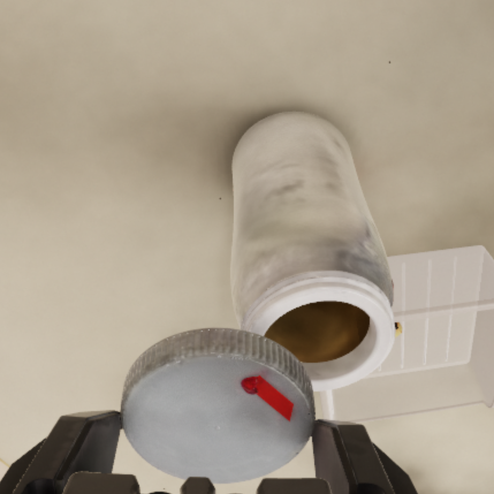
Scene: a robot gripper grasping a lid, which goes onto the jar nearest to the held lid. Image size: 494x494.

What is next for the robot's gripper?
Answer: Swing the lid's back end 6° further from the camera, pivoting on its leading end. Shift the lid 29.2 mm to the right and 1.7 mm further from the camera. Then slide it straight on.

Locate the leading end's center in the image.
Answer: [217, 401]

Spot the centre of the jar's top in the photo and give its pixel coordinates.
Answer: [319, 345]

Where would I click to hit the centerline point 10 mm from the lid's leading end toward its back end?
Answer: [217, 429]

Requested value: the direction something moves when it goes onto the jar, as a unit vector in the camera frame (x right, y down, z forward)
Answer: [-0.05, -0.68, 0.73]

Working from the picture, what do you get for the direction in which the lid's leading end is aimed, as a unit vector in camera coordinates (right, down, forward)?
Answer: [-0.05, -0.60, 0.80]

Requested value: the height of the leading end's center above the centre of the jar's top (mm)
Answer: 20.0

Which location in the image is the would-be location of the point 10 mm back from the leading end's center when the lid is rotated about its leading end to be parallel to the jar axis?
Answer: [217, 432]

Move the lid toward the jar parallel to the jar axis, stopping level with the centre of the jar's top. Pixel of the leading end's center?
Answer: [218, 347]
